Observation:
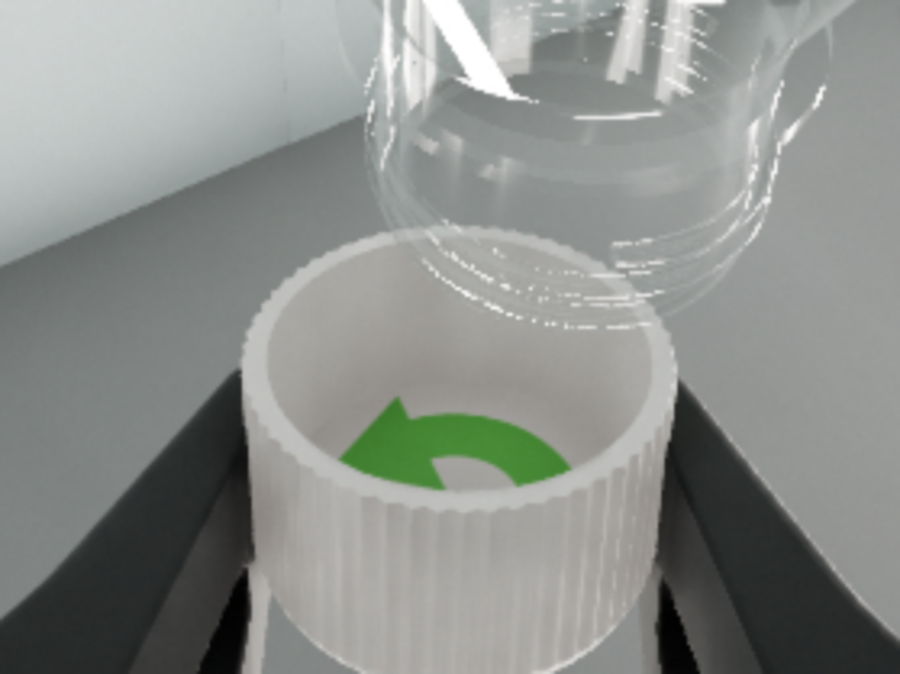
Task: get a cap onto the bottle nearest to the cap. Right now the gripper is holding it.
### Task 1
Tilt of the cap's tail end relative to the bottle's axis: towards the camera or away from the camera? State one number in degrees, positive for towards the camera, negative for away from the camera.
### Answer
+15
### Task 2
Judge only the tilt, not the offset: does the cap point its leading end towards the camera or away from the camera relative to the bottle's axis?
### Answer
away
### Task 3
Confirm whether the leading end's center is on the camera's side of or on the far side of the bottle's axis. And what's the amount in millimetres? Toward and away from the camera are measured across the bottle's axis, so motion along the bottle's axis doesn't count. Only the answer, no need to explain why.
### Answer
9.0 mm to the camera's side
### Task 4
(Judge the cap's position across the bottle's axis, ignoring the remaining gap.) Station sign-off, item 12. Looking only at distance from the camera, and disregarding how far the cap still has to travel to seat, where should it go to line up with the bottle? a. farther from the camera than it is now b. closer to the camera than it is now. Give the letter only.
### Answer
a
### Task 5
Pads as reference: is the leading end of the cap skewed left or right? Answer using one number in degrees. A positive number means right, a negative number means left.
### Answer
+1
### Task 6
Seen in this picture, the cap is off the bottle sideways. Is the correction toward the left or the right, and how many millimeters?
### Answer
Toward the right, 6.8 mm
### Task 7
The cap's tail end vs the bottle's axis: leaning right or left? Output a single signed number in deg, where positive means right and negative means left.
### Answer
+1
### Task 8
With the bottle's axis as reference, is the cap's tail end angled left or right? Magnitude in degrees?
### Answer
1 deg right
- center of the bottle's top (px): (564, 184)
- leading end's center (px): (459, 346)
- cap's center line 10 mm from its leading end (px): (456, 454)
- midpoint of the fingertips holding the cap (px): (457, 427)
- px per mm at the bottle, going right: 13.5
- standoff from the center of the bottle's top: 8.4 mm
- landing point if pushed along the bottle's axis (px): (462, 272)
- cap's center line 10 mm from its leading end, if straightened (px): (457, 425)
